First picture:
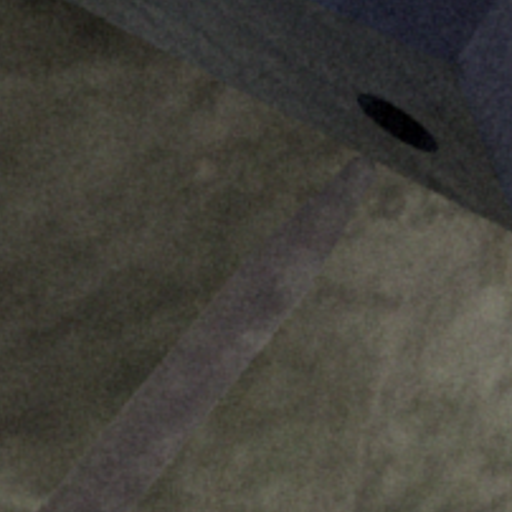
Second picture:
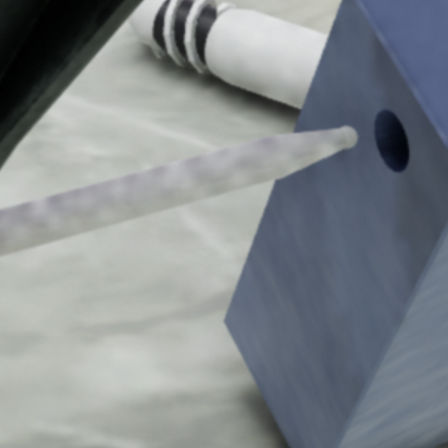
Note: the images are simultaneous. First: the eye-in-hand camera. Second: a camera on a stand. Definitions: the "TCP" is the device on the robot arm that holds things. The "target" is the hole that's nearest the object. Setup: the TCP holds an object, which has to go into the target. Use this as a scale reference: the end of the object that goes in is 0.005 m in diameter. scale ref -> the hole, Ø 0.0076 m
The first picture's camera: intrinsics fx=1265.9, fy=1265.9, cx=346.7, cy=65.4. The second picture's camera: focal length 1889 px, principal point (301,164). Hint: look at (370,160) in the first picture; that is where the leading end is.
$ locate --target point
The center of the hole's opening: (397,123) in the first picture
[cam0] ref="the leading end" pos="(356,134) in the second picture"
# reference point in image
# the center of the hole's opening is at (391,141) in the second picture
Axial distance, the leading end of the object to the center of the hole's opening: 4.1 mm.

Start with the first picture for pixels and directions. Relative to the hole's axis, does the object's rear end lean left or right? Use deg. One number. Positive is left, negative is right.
5
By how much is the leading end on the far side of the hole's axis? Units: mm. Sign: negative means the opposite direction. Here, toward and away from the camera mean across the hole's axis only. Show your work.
The first picture: leading end at (370,160), hole at (397,123)
The second picture: leading end at (356,134), hole at (391,141)
Let g be the gap along the axis, d the offset away from the first picture's camera, and s the offset to the right in the first picture
s ≈ -0.1 mm
In the first picture it looks 3.5 mm out along the axis: 0.96 g + 0.27 d = 3.5
In the second picture it looks -1.8 mm across the axis (down is positive): 1.0 d - 0.05 s = -1.8
Solving: g = 4.2 mm, d = -1.8 mm
Final answer: -1.8
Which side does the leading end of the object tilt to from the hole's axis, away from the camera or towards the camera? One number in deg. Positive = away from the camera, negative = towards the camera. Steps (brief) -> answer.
If it were straight, the object would be seen about 76° from end-on
It's seen about 76° from end-on
Its rear end leans 76 - 76 = 0°
Final answer: 0
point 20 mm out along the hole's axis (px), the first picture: (251,336)
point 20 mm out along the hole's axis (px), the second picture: (240,184)
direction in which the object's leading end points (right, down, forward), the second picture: [0.90, -0.25, 0.35]
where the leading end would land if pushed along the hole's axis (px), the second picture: (386,126)
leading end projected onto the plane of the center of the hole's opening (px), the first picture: (400,117)
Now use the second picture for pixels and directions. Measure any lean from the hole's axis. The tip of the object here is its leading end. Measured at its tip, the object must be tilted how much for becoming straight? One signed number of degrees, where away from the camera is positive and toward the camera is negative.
+5°
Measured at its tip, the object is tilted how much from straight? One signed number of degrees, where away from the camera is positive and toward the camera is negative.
-5°
